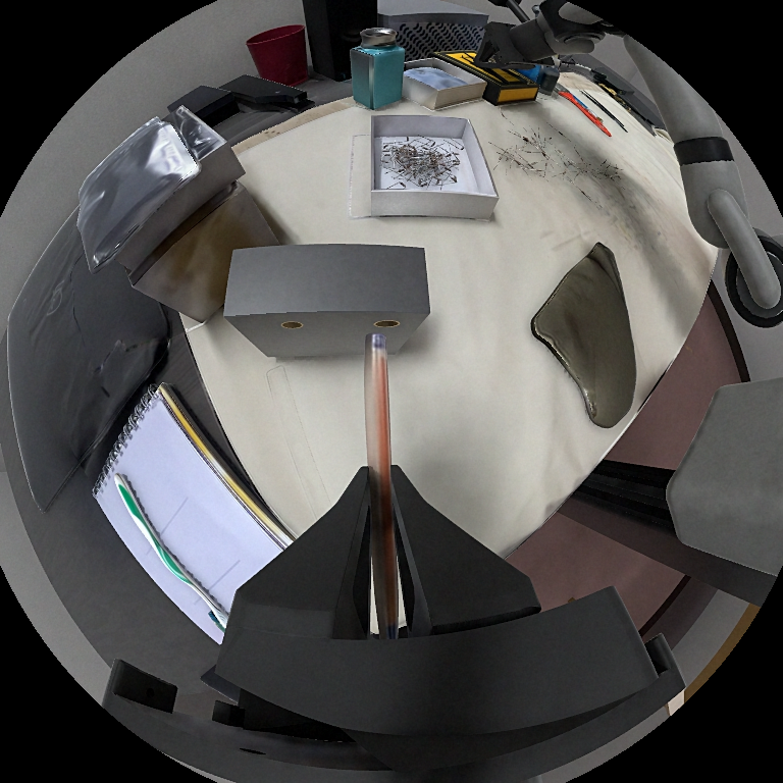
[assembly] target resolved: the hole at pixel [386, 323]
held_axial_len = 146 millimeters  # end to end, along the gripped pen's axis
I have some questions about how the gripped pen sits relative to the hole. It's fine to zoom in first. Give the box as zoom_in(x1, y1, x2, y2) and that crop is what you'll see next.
zoom_in(280, 240, 450, 410)
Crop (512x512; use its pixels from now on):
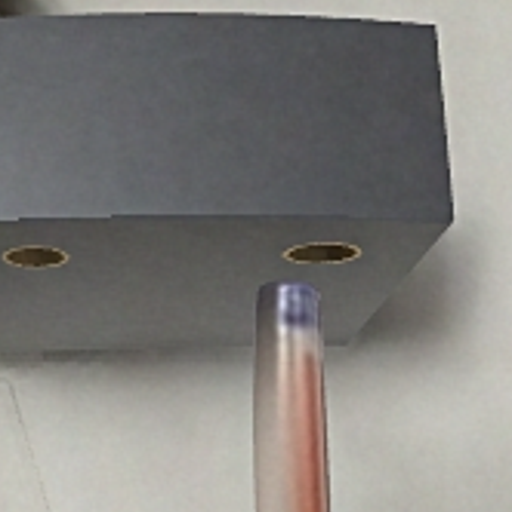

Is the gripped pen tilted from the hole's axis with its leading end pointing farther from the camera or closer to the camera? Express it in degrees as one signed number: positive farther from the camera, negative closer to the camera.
10

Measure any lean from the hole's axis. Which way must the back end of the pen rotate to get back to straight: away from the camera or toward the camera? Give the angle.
Away from the camera, 10°

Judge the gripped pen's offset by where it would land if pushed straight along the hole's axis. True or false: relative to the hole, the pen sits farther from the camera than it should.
False

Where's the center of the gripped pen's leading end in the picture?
(287, 292)

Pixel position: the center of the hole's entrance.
(322, 253)

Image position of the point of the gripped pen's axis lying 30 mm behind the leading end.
(293, 490)

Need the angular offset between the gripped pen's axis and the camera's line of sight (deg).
64°

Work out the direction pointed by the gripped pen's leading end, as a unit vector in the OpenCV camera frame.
[-0.04, -0.97, 0.26]

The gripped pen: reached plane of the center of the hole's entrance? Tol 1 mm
No

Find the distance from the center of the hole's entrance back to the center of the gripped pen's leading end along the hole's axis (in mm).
11.4 mm

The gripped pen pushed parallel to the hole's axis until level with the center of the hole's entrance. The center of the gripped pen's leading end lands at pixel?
(285, 220)

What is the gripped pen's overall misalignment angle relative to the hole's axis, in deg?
10°
